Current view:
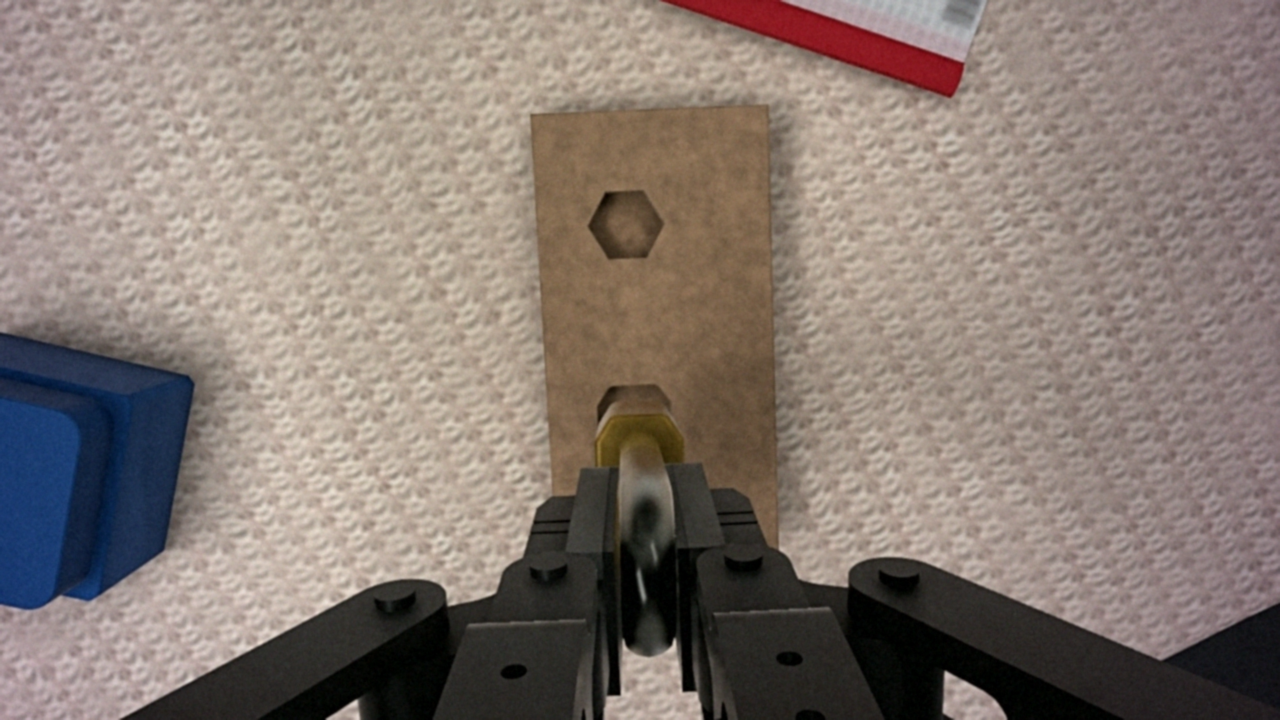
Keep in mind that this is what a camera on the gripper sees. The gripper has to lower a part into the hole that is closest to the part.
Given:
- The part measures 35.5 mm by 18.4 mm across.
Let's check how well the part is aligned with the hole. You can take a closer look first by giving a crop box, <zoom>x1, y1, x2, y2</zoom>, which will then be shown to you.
<zoom>260, 100, 880, 720</zoom>
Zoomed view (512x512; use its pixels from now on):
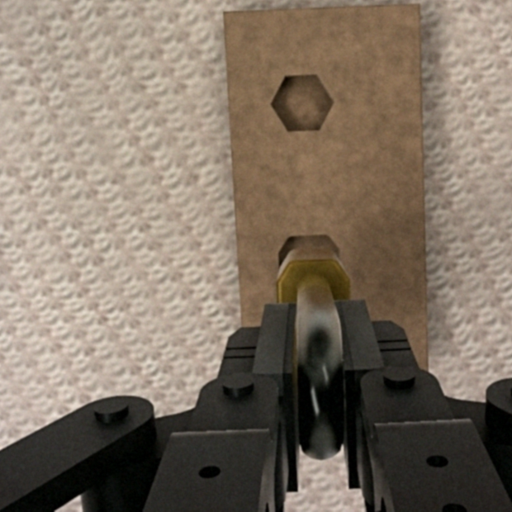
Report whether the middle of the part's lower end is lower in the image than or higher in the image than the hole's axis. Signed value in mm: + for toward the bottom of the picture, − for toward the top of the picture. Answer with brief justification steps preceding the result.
Leading end at (312, 309), hole at (310, 289)
Gap along the axis ≈ 42.9 mm
Pushed straight in, it lands at (309, 277)
Its miss has a component of 12.9 px toward the top of the picture
Scale that way ≈ 2.82 px/mm
Offset = 12.9 / 2.82 = 4.6 mm
Answer: -4.6
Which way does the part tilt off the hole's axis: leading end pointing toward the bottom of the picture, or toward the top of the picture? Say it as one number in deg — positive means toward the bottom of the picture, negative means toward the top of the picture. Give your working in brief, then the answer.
Leading end at (312, 309)
50 mm back along its center line: (316, 347)
If it were straight, that would be at (318, 369)
The difference has a component of 20.8 px toward the top of the picture
At about 4.36 px/mm, that's 20.8 / 4.36 = 4.8 mm
Its rear end leans asin(4.8 / 50) = 6° that way, so its leading end points toward the bottom of the picture
Answer: 6
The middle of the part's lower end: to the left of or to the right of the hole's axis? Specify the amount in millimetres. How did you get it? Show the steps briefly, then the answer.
Leading end at (312, 309), hole at (310, 289)
Gap along the axis ≈ 42.9 mm
Pushed straight in, it lands at (309, 277)
Its miss has a component of 1.6 px to the left
Scale that way ≈ 2.88 px/mm
Offset = 1.6 / 2.88 = 0.6 mm
Answer: Left, 0.6 mm
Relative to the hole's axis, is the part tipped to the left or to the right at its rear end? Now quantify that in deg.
Left, 1°
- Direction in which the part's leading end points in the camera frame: [-0.02, -0.04, 1.00]
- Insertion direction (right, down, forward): [-0.03, -0.14, 0.99]
